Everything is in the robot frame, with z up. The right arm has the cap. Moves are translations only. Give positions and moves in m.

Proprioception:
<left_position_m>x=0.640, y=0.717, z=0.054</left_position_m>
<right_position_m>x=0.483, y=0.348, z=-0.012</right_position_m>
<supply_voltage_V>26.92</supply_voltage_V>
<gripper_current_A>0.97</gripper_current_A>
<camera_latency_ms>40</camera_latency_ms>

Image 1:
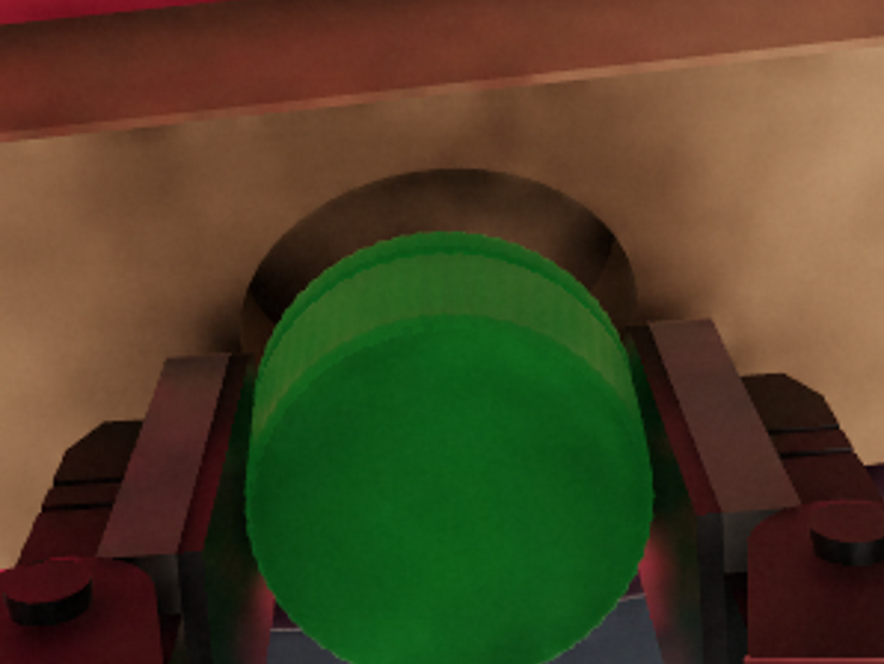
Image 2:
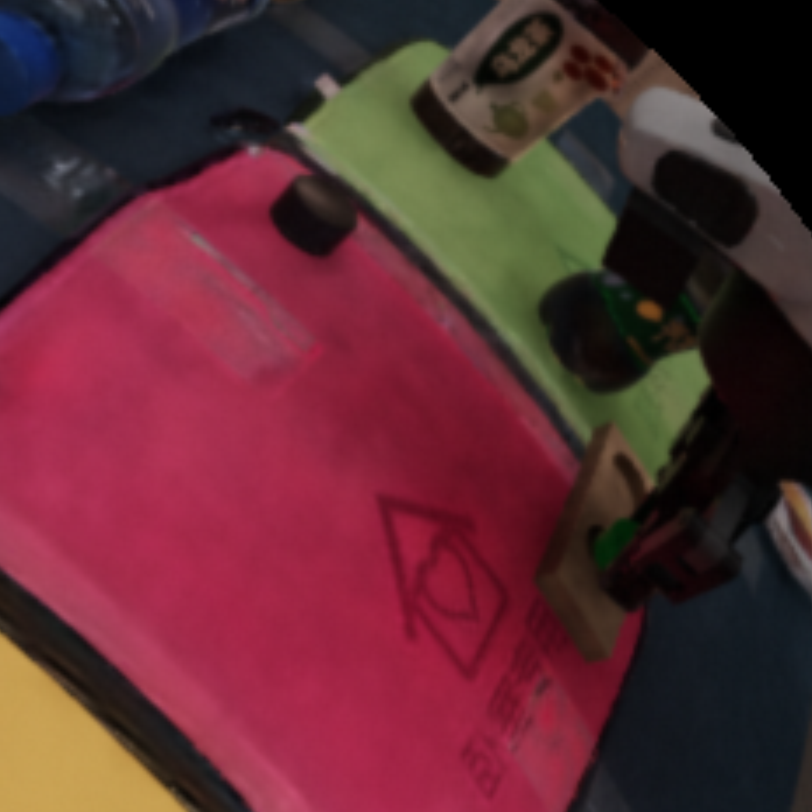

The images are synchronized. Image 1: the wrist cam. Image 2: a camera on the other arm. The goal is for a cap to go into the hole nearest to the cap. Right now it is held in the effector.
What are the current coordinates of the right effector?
x=0.483, y=0.348, z=-0.012
